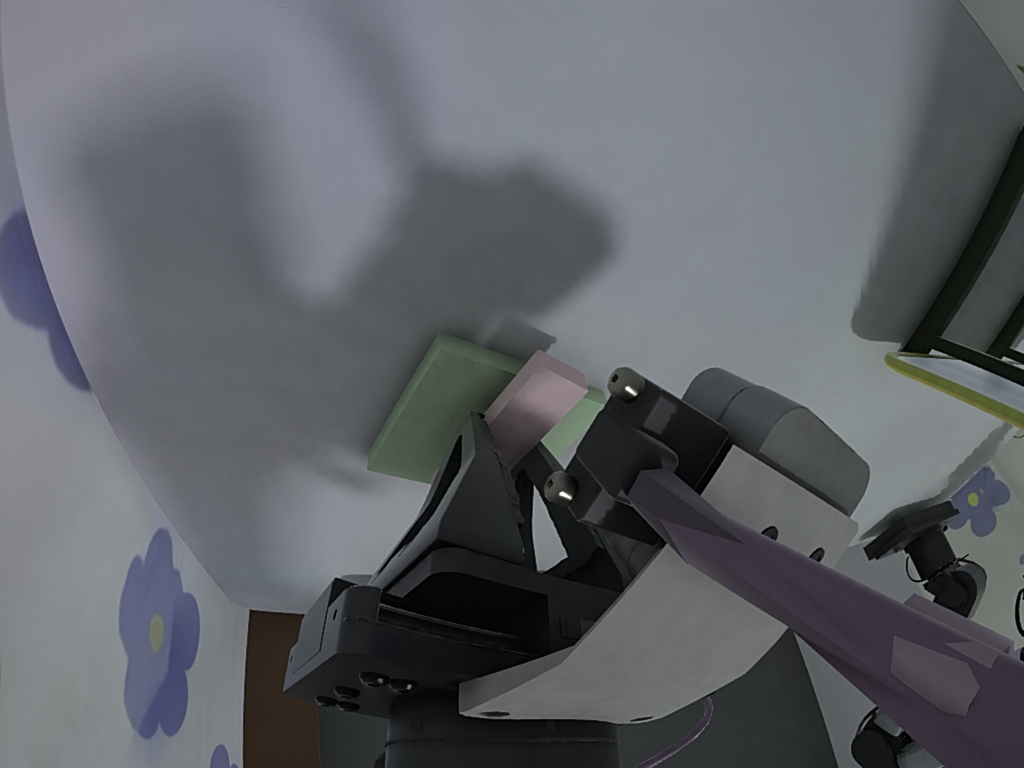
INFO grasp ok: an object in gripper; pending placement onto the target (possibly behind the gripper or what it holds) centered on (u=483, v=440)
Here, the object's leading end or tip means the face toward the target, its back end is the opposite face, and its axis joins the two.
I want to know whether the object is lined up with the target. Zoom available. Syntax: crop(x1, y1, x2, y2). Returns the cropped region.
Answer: crop(230, 110, 760, 640)
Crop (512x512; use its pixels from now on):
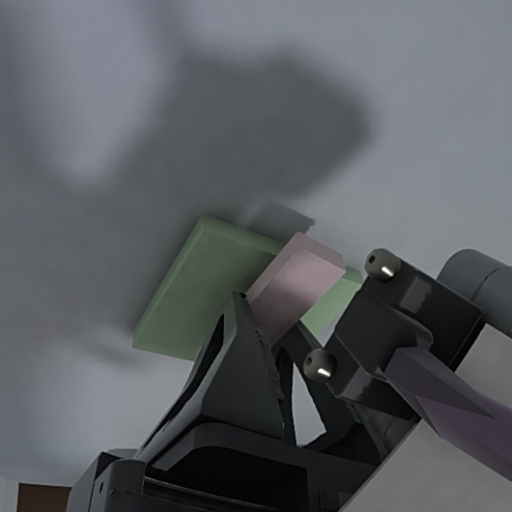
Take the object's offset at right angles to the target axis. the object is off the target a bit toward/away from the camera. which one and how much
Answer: toward, 16.9 mm
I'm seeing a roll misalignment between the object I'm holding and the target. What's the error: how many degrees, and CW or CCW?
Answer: 2° CW
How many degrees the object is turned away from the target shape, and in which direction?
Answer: 2° clockwise
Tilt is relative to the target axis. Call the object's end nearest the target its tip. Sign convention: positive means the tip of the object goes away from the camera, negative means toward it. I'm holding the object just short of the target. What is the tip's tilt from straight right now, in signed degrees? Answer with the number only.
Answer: 7
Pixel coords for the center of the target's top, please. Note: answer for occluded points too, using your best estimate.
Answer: x=245, y=319
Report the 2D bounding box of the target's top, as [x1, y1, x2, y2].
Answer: [131, 229, 367, 377]
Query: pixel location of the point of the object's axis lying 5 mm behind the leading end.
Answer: x=261, y=318
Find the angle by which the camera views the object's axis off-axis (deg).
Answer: 45°
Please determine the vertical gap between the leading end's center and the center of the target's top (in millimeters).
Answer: 9.5 mm
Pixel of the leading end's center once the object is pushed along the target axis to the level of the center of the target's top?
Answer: x=258, y=291
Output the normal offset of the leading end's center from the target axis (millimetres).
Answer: 18.4 mm
